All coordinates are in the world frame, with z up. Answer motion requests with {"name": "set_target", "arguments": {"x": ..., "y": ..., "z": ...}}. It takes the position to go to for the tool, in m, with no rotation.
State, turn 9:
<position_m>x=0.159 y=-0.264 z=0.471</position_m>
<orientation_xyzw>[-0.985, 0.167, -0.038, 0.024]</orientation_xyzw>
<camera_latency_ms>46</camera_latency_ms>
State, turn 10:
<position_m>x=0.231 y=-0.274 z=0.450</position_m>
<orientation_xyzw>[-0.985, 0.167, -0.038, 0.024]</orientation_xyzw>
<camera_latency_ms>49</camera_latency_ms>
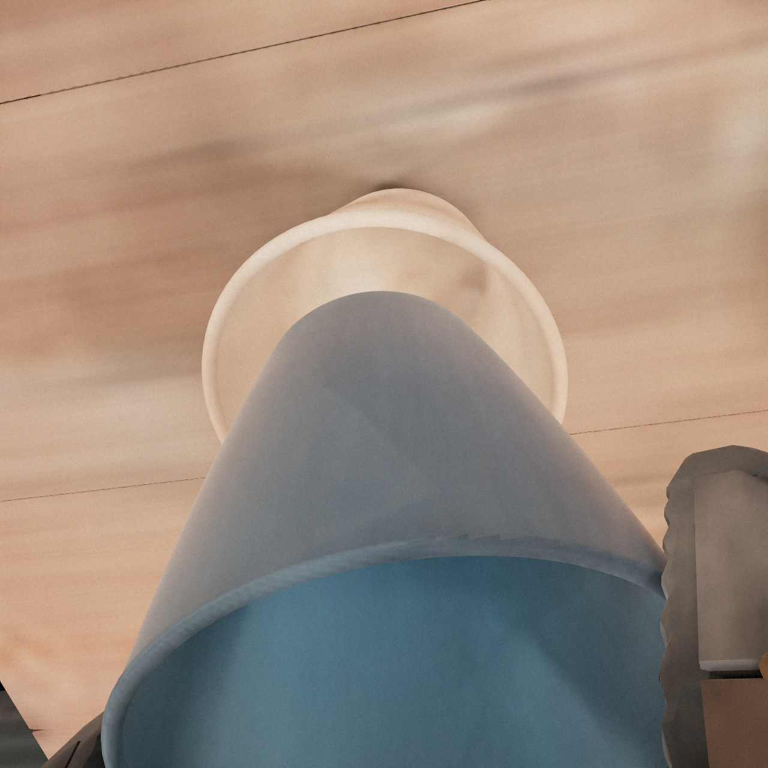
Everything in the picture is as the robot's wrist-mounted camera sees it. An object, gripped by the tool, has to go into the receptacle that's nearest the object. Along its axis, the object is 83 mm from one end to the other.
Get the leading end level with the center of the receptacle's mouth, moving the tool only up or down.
{"name": "set_target", "arguments": {"x": 0.231, "y": -0.274, "z": 0.440}}
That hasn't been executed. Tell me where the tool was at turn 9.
x=0.159 y=-0.264 z=0.471
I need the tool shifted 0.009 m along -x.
{"name": "set_target", "arguments": {"x": 0.222, "y": -0.274, "z": 0.450}}
